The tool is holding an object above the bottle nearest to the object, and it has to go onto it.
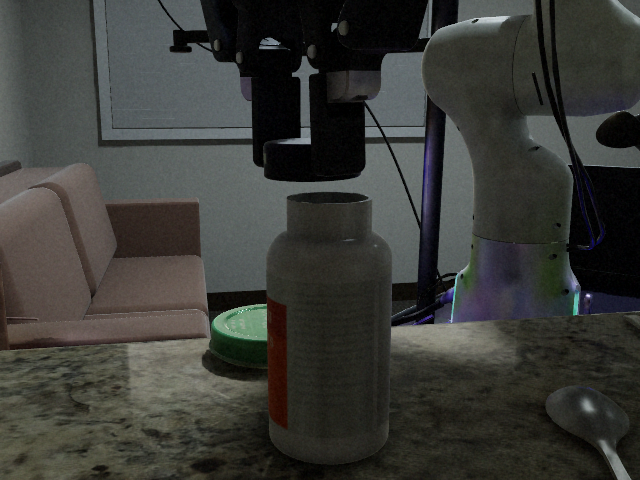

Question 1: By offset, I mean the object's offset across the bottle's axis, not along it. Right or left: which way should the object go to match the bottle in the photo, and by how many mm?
Right, 6.8 mm
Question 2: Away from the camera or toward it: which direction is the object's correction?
Toward the camera.
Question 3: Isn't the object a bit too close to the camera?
No
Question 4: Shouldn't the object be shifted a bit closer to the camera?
Yes
